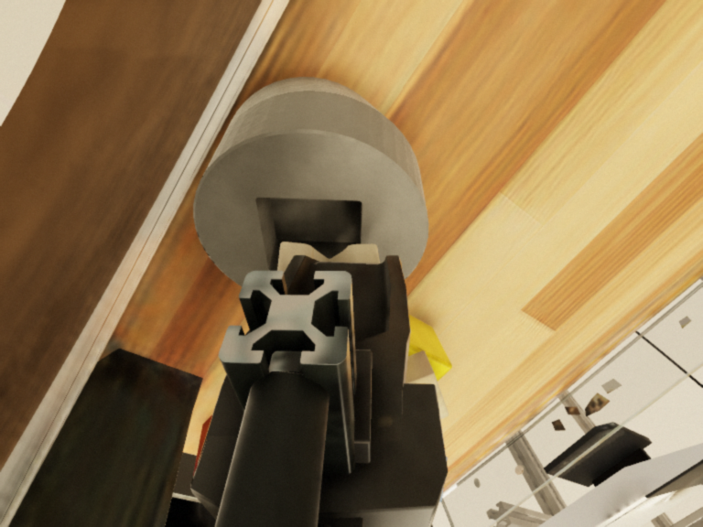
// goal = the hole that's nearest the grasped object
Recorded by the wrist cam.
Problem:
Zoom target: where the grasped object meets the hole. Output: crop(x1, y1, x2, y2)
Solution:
crop(150, 130, 430, 410)
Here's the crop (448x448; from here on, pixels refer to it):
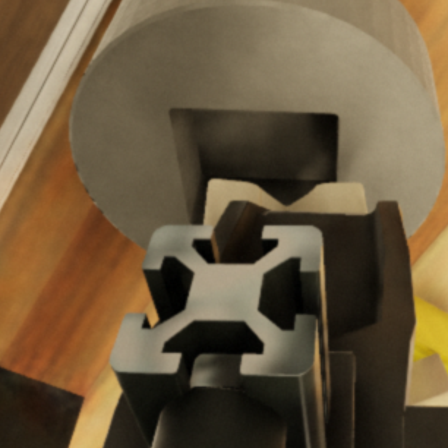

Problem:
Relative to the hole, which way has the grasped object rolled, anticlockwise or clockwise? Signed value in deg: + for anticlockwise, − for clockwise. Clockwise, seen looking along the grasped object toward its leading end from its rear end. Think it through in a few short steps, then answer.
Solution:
Across its leading end, its midline runs from [210, 234] to [356, 236]
Matched to the hole, that would run from [211, 237] to [356, 233]
So it's rolled about 3° clockwise
Final answer: -3

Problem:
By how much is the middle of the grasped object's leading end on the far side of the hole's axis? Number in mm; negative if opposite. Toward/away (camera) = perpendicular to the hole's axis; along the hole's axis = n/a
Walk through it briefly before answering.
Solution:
Leading end at [284, 235], hole at [258, 174]
Gap along the axis ≈ 11.5 mm
Pushed straight in, it lands at [288, 189]
Its miss has a component of 10.7 px further from the camera
Scale that way ≈ 4.04 px/mm
Offset = 10.7 / 4.04 = 2.6 mm
Final answer: 2.6

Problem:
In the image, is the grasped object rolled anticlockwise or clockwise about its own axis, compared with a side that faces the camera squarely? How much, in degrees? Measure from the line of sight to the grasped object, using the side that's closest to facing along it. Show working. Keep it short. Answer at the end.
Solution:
Across its leading end, its midline runs from [210, 234] to [356, 236]
Square to the camera, that would run from [211, 237] to [356, 233]
So it's rolled about 4° clockwise
Final answer: Clockwise, 4 degrees

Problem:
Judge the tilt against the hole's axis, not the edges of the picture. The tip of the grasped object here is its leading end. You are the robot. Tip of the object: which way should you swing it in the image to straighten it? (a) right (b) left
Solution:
a

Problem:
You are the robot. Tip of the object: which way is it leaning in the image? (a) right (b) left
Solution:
b

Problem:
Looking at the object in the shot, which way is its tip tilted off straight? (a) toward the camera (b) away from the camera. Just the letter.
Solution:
b

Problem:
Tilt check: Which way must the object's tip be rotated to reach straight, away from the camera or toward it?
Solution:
The tip must be rotated 4° toward the camera.
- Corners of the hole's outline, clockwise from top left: [168, 107], [341, 113], [334, 231], [189, 225]
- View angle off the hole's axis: 42 degrees
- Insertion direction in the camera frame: [0.02, -0.71, 0.70]
